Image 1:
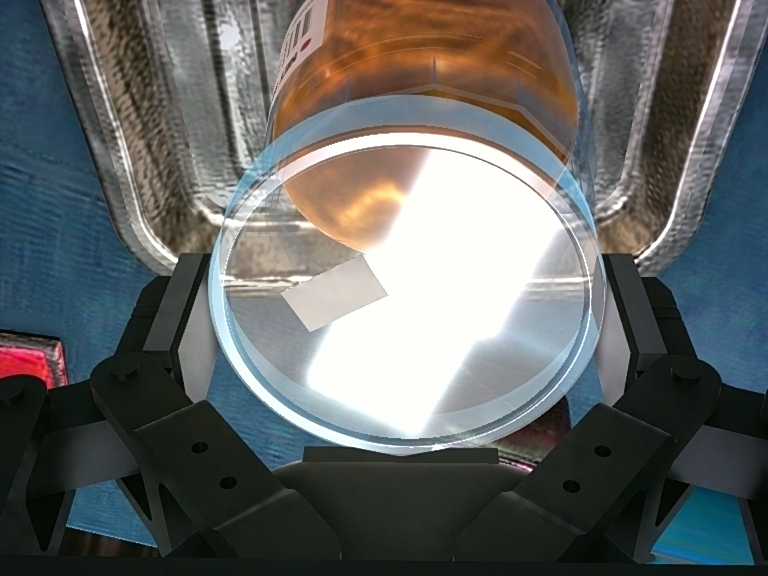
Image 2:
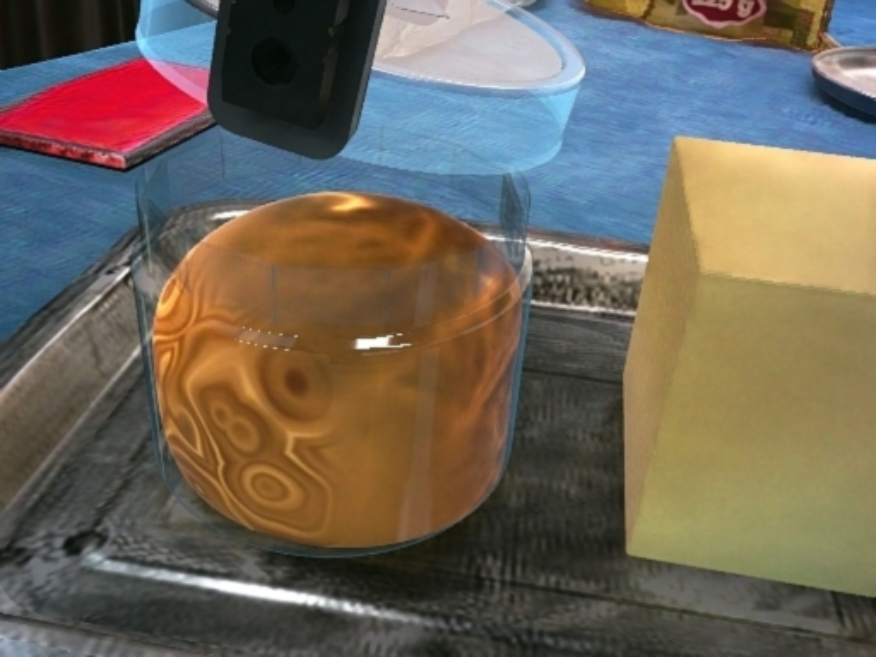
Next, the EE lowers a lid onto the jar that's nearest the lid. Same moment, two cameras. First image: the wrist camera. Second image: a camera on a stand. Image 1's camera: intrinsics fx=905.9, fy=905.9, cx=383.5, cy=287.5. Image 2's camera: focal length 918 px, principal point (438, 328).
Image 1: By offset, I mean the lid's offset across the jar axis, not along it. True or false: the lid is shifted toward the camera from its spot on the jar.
True
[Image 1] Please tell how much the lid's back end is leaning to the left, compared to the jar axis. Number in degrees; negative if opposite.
1
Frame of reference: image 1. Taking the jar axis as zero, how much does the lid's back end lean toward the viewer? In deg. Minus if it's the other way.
12
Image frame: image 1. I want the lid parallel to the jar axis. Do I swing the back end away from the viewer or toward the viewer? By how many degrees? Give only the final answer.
12° away
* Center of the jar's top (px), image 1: (427, 221)
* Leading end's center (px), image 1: (407, 273)
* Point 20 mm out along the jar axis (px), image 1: (428, 280)
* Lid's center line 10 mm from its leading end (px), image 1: (405, 299)
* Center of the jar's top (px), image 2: (336, 183)
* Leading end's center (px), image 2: (359, 74)
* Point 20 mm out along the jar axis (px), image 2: (336, 86)
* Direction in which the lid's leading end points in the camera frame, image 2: [-0.27, 0.81, 0.52]
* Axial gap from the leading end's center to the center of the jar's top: 21 mm
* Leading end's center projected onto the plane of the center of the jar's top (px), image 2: (357, 177)
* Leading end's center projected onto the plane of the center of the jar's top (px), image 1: (407, 210)
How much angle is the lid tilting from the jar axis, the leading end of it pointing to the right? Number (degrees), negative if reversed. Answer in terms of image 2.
-12
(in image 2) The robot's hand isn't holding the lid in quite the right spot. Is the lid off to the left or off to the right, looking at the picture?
It's off to the right.
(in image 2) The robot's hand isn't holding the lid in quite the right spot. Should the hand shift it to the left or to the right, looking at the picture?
It should shift it to the left.
